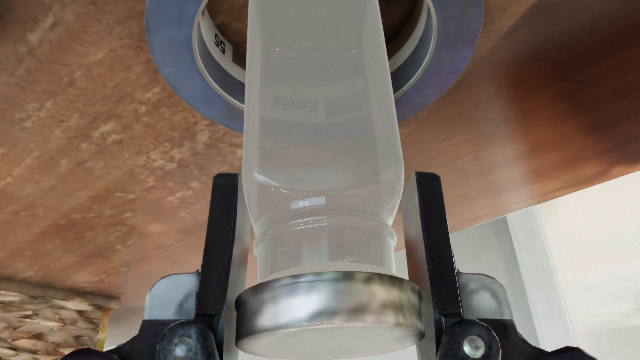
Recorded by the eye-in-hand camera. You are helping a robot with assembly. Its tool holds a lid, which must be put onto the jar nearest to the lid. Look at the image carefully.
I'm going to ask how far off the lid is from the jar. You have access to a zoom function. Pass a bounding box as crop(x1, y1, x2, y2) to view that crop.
crop(140, 50, 450, 360)
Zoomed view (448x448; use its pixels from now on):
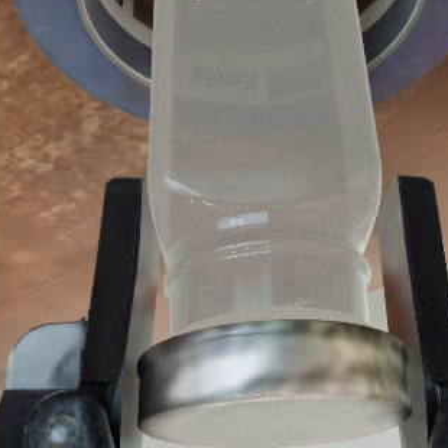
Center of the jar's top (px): (270, 343)
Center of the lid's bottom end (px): (272, 361)
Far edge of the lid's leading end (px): (273, 392)
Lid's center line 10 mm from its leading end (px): (275, 422)
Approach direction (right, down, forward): [-0.05, -0.87, 0.50]
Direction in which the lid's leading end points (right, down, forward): [-0.04, -0.87, 0.50]
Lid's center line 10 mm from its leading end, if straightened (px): (275, 422)
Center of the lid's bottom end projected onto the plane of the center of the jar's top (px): (270, 332)
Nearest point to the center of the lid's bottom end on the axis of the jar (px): (271, 370)
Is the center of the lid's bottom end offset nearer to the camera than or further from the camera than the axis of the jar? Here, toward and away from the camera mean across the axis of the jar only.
Nearer
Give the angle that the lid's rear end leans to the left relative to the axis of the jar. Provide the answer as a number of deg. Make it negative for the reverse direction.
0
